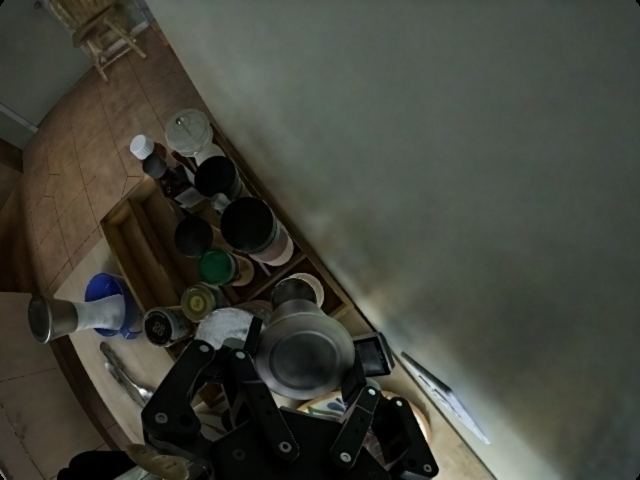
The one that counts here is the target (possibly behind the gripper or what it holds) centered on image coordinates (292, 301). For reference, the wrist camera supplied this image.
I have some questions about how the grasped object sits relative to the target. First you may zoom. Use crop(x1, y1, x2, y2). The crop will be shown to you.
crop(230, 250, 370, 390)
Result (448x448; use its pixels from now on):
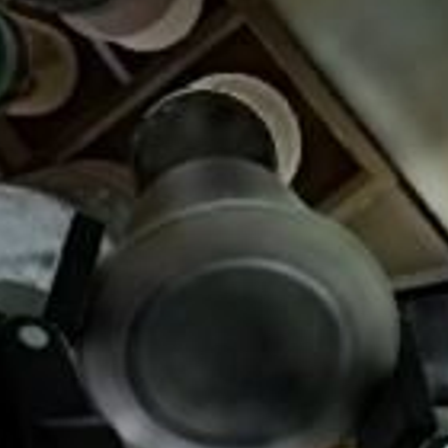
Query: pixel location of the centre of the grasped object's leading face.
(218, 243)
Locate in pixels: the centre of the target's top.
(201, 164)
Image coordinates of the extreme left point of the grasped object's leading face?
(126, 245)
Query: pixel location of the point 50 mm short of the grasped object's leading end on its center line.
(235, 332)
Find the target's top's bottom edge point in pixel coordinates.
(201, 237)
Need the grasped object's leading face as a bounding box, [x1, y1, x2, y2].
[127, 157, 309, 323]
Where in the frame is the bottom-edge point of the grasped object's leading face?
(217, 324)
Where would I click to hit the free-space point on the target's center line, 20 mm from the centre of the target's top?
(194, 169)
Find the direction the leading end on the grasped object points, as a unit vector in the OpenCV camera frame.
[-0.14, -0.07, 0.99]
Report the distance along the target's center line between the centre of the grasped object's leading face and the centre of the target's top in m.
Can't tell exactly from nearly end-on: about 0.0190 to 0.0460 m. A look from the side would settle it.
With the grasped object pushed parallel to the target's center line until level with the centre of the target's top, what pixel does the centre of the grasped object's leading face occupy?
(226, 226)
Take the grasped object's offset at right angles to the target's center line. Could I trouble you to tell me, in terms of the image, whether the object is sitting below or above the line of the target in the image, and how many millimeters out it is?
Below, 18.4 mm
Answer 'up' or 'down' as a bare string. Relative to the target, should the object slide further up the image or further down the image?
up
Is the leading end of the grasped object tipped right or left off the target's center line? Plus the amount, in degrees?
left, 8 deg
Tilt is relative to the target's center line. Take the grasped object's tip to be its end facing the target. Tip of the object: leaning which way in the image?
Left
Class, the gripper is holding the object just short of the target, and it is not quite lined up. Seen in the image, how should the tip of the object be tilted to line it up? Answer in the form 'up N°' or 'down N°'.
down 13°
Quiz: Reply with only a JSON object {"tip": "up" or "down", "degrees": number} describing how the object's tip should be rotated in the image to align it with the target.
{"tip": "down", "degrees": 13}
